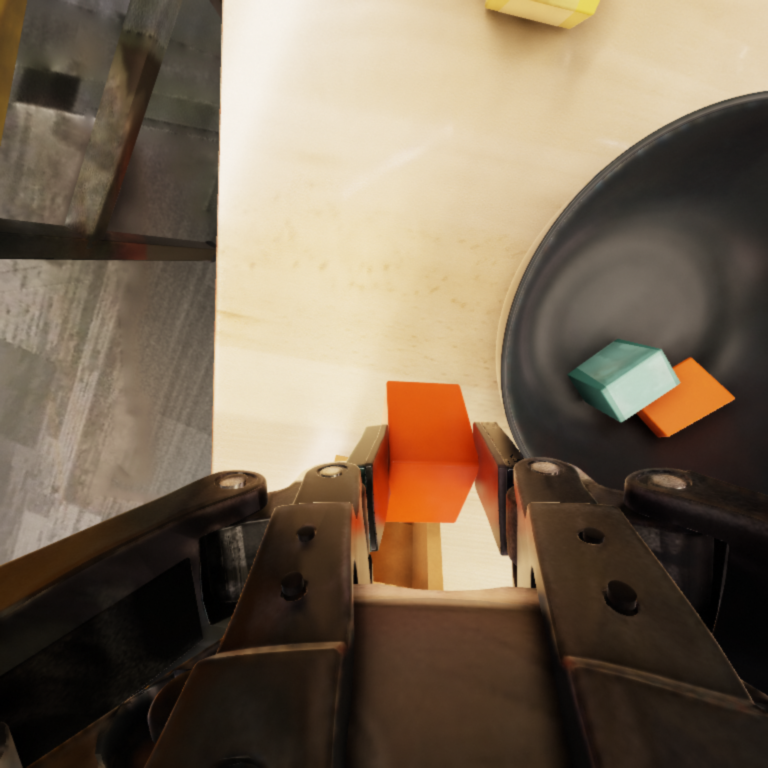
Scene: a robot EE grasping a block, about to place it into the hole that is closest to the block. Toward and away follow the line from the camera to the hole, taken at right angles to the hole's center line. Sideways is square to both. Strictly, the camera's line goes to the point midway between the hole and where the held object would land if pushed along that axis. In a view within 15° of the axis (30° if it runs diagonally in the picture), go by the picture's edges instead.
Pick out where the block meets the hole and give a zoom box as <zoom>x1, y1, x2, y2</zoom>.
<zoom>260, 400, 540, 680</zoom>
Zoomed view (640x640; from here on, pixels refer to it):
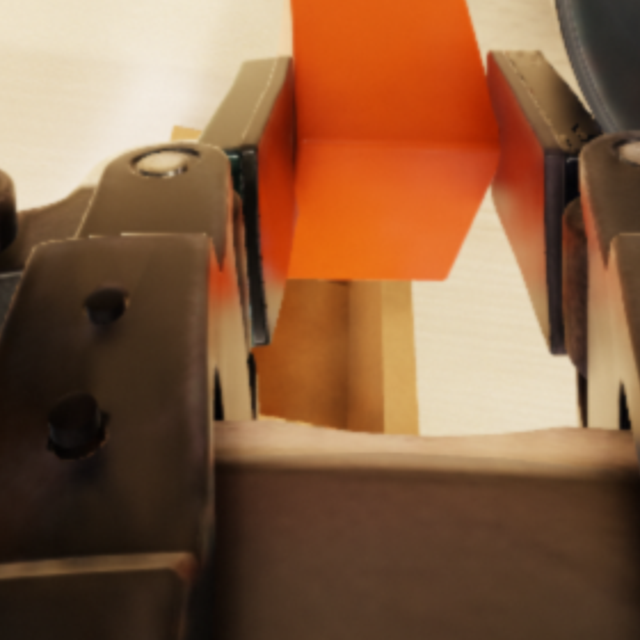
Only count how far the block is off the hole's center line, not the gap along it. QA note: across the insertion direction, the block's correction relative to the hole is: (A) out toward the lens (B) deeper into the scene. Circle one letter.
A
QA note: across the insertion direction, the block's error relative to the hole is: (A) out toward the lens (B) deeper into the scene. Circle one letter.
B
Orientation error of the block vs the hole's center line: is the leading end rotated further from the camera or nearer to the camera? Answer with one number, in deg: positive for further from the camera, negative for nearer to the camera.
5.7
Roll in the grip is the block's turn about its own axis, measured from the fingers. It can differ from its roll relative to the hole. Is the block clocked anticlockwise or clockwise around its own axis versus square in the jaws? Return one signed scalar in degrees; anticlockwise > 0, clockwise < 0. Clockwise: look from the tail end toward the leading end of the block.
4.9
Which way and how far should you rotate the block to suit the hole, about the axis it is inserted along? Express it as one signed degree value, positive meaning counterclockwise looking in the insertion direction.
-6.0°
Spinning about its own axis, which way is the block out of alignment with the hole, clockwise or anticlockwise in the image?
It's out anticlockwise.
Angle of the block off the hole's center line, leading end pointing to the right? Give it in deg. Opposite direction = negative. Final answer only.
7.1
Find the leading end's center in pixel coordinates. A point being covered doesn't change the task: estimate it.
(352, 181)
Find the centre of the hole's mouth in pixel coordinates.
(305, 310)
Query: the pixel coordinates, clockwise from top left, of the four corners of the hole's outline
(239, 204), (380, 233), (384, 437), (212, 406)
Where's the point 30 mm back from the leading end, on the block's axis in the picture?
(380, 68)
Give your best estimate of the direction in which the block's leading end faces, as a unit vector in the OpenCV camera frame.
[-0.08, 0.74, 0.67]
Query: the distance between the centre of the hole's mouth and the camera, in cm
16.3 cm
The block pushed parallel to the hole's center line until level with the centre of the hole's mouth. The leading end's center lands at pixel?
(313, 258)
